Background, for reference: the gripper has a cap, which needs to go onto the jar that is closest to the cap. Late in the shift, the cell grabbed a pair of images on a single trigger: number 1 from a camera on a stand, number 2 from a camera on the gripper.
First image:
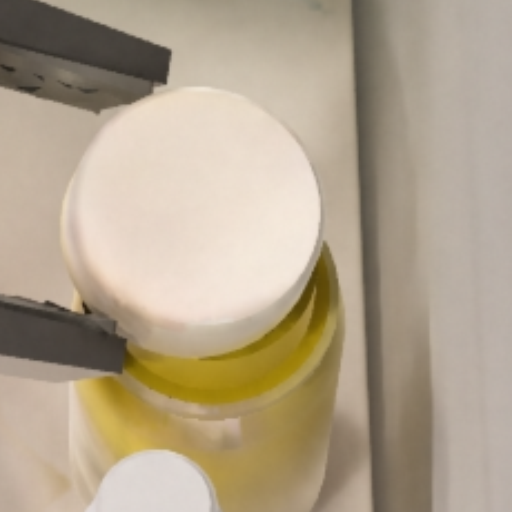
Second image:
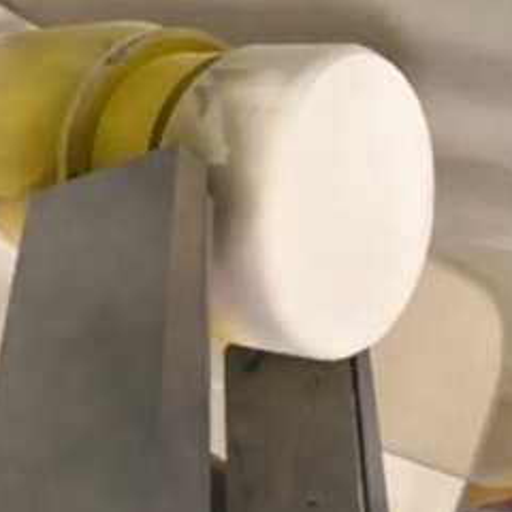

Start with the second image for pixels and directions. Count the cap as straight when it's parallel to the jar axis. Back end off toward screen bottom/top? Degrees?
Toward screen top, 3°
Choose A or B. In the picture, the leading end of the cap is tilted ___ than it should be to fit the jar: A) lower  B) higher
A
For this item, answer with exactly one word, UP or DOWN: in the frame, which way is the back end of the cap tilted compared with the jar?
UP
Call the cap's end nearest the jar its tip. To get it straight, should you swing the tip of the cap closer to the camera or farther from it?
farther
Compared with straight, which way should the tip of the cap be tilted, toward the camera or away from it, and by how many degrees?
Away from the camera, 9°
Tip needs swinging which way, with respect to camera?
Away from the camera.
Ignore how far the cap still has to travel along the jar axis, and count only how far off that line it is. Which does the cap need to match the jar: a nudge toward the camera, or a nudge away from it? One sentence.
It needs a nudge away from the camera.
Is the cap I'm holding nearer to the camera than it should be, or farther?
It's nearer than it should be.
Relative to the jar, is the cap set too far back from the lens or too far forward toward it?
Too far forward toward the lens, 2.4 mm.
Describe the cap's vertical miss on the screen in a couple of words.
Too far down
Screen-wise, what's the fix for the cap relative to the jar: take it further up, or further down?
Take it further up on the screen.
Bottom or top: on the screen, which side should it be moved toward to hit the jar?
top
